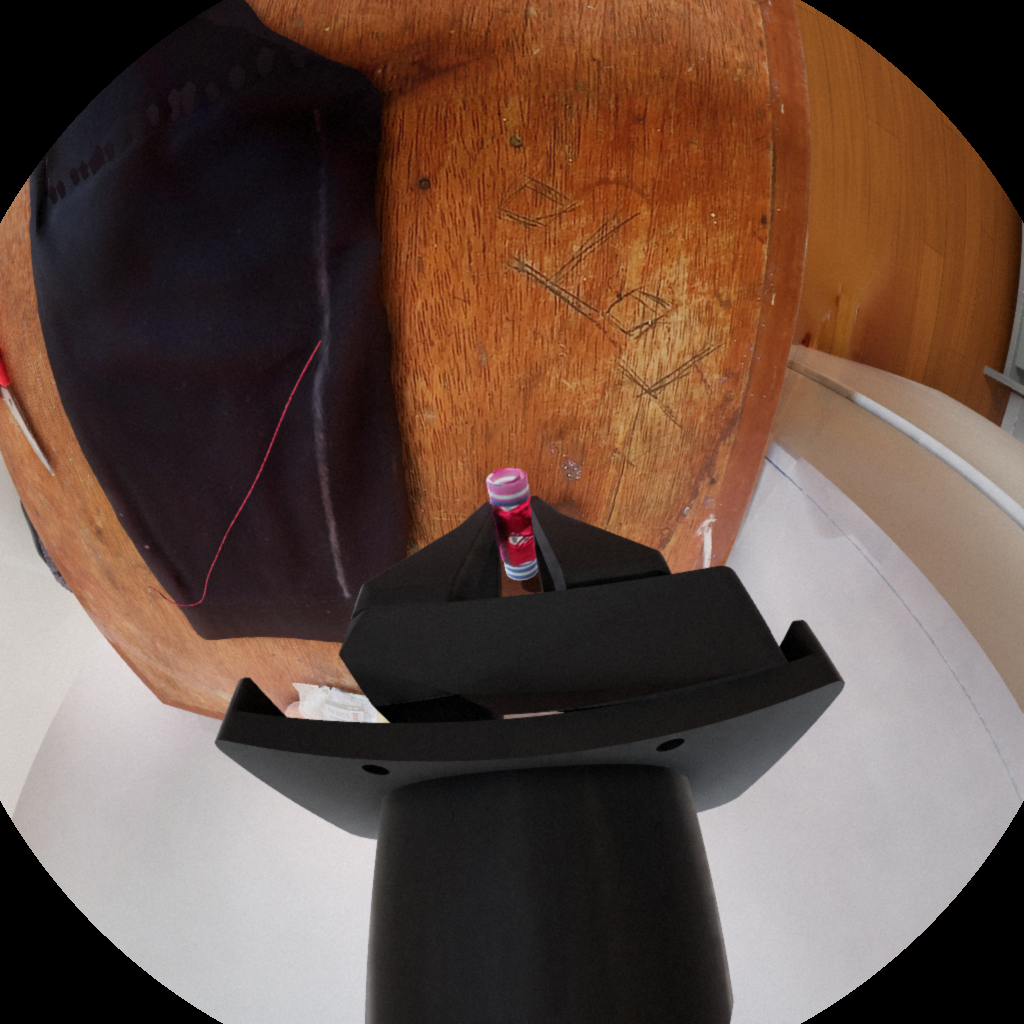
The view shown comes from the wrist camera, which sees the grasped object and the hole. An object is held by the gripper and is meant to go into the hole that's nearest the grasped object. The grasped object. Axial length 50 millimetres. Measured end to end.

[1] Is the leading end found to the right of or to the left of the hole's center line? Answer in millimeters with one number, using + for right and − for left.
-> -6
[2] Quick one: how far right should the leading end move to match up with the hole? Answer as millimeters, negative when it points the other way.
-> 6
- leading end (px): (522, 570)
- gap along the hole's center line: 9 mm
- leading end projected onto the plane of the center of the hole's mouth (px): (524, 585)
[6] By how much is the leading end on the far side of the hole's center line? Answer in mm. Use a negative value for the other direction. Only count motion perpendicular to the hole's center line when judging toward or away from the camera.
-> -1
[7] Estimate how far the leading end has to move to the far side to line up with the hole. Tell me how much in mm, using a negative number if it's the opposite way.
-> 1
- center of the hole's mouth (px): (538, 581)
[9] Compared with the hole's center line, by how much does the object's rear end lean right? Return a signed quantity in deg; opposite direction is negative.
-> 0.5
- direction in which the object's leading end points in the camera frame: [0.12, 0.70, 0.70]
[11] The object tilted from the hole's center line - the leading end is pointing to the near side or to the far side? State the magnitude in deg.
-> far side, 10.7 degrees
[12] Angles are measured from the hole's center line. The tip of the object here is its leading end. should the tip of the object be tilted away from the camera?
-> no
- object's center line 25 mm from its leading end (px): (515, 528)
